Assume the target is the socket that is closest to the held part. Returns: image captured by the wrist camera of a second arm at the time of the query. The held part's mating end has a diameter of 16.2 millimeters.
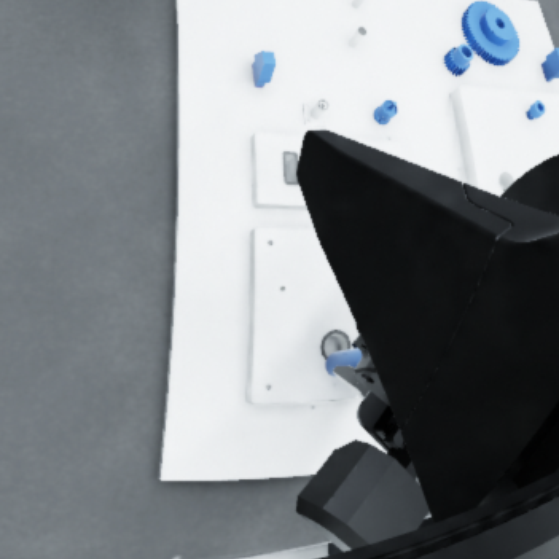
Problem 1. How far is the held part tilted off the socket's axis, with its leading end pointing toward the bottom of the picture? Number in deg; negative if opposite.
-1

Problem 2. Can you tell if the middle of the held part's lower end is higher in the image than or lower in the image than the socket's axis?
Lower

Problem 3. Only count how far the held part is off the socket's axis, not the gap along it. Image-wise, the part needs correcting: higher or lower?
Higher

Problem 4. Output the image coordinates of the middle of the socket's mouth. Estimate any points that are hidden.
(336, 346)

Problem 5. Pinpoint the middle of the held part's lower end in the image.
(336, 364)

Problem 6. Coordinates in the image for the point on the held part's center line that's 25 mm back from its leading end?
(355, 361)

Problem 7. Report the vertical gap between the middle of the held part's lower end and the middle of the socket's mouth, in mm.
1.6 mm

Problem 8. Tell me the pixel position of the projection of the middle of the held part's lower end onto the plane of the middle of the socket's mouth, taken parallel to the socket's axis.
(335, 364)
